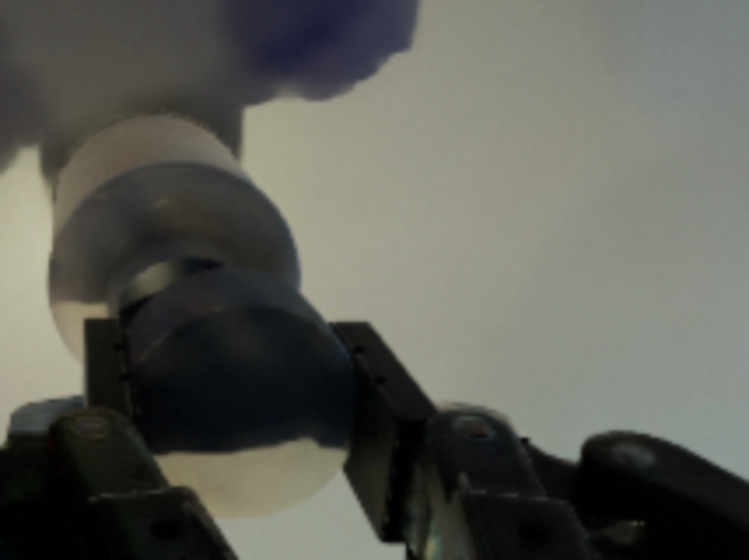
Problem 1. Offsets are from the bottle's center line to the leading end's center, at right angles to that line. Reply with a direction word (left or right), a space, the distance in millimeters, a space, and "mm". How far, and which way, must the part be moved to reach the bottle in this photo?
left 4.4 mm
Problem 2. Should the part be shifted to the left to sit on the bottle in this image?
Yes
